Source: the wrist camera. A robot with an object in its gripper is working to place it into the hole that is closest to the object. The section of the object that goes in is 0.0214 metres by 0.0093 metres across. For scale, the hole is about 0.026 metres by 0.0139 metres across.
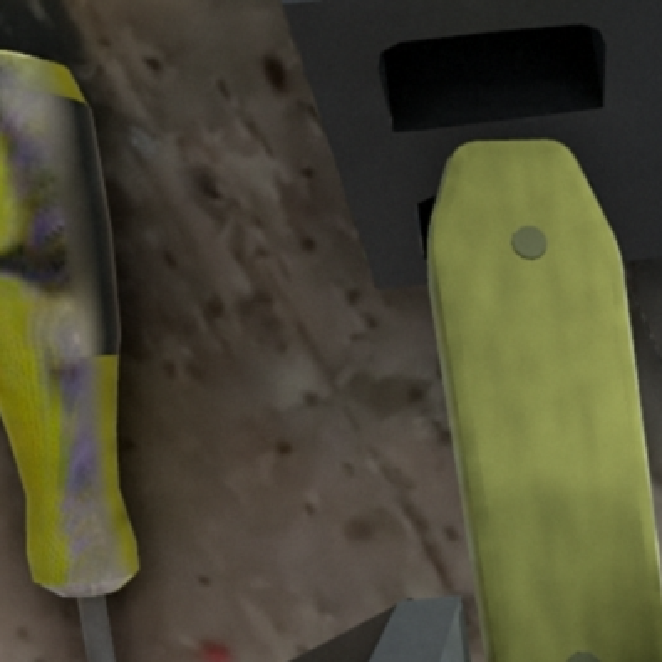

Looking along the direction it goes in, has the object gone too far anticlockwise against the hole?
No

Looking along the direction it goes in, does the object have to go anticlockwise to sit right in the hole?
Yes

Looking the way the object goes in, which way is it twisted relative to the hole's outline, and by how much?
Clockwise, 6.6°

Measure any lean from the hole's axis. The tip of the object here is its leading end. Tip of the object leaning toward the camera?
Yes
